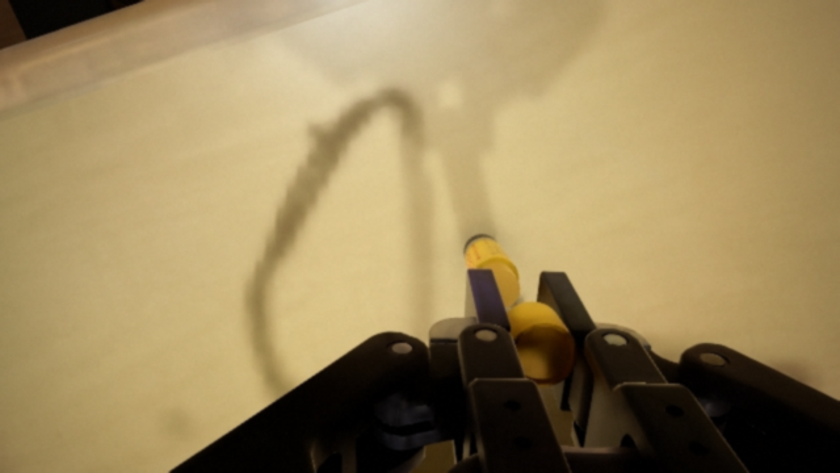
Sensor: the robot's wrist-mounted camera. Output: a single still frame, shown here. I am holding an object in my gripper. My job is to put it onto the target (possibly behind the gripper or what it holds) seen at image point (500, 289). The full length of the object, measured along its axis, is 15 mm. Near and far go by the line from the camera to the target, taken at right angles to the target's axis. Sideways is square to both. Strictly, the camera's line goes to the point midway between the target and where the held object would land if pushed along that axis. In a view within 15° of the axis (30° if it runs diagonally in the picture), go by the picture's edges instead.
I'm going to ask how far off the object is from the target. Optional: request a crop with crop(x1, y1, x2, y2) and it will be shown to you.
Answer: crop(440, 240, 600, 400)
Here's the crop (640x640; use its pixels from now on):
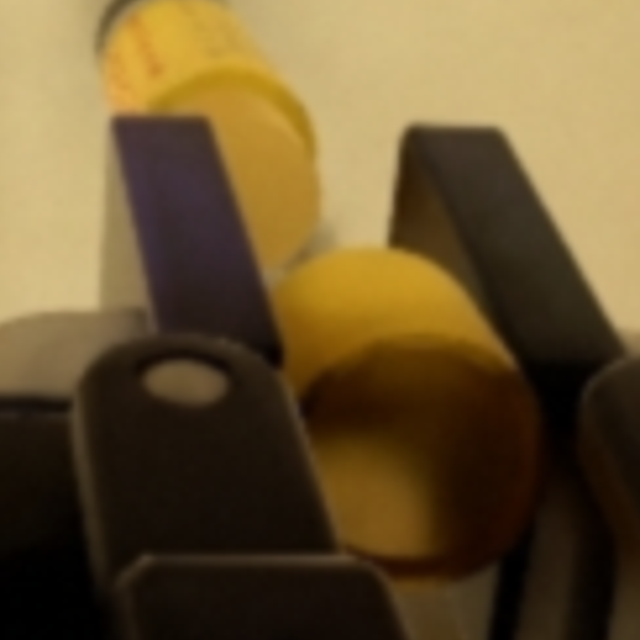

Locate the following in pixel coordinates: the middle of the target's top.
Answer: (243, 197)

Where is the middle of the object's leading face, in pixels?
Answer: (363, 363)

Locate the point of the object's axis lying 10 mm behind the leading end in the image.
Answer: (396, 427)

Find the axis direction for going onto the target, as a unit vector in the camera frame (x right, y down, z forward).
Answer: [0.02, -0.15, 0.99]

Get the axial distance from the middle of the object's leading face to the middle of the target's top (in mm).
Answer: 29.7

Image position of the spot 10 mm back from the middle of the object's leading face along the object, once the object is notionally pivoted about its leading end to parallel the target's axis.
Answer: (392, 417)

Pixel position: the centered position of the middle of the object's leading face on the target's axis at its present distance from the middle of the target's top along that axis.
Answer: (301, 312)

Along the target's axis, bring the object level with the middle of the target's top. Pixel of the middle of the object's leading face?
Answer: (295, 240)

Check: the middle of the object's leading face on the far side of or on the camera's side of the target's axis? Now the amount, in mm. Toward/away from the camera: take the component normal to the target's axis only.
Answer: 4.7 mm to the far side

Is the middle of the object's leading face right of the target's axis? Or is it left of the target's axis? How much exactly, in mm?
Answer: 1.9 mm right

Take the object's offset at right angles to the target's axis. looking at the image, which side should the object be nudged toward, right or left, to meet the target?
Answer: left

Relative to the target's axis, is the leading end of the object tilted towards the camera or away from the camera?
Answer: towards

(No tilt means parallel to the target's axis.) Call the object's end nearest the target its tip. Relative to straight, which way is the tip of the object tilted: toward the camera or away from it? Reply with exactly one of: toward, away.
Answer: toward
